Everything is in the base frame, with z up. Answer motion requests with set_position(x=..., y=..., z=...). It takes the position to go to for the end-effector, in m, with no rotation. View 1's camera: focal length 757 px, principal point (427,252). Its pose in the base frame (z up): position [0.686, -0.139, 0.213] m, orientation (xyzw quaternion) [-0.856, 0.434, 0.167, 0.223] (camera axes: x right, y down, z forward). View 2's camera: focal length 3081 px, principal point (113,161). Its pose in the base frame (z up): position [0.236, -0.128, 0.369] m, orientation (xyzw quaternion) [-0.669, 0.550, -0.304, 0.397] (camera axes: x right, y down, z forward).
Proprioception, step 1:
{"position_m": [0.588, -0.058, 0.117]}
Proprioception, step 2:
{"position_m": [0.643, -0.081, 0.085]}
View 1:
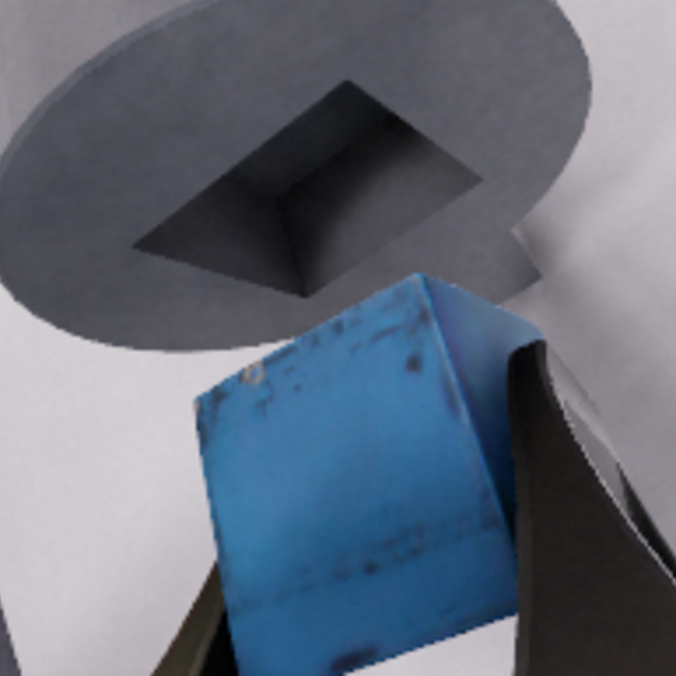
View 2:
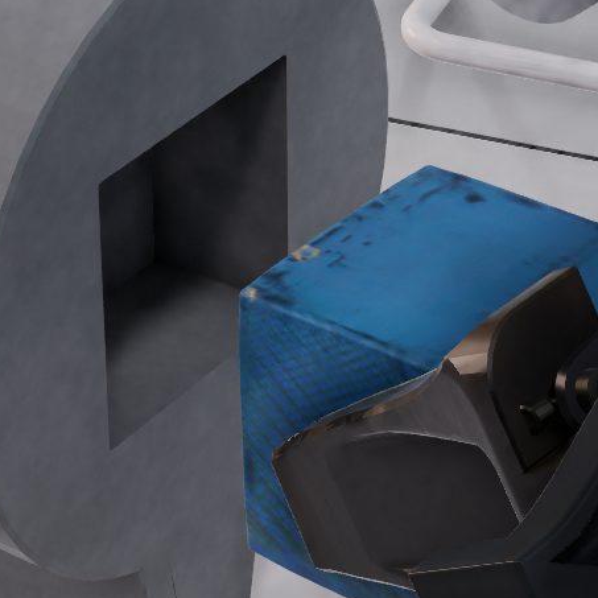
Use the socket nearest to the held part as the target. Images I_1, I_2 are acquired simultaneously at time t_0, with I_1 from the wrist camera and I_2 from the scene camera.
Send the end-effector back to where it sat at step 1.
set_position(x=0.588, y=-0.058, z=0.117)
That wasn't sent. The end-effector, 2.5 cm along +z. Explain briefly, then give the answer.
Now at [0.643, -0.081, 0.085]
Move by [0.000, 0.000, 0.025]
x: 0.643 + 0.000 = 0.643
y: -0.081 + 0.000 = -0.081
z: 0.085 + 0.025 = 0.110
Final answer: set_position(x=0.643, y=-0.081, z=0.110)
